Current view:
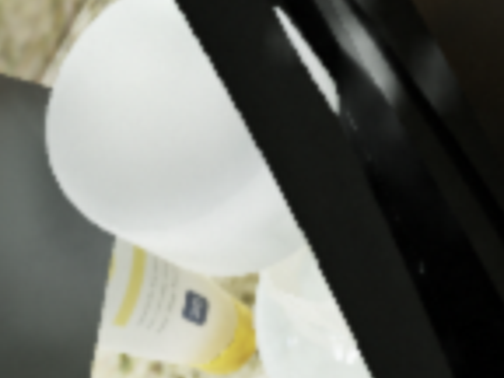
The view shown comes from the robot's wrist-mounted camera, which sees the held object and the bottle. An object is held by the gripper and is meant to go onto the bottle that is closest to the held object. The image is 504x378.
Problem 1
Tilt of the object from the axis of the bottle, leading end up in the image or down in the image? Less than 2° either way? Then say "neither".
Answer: Up
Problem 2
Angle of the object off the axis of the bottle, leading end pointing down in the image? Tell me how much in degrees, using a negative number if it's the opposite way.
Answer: -7
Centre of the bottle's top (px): [320, 238]
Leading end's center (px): [234, 155]
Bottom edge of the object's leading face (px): [247, 275]
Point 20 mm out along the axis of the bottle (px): [268, 188]
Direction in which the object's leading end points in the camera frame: [0.47, 0.41, 0.78]
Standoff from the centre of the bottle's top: 31 mm
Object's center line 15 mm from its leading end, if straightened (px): [171, 94]
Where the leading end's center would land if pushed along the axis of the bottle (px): [323, 241]
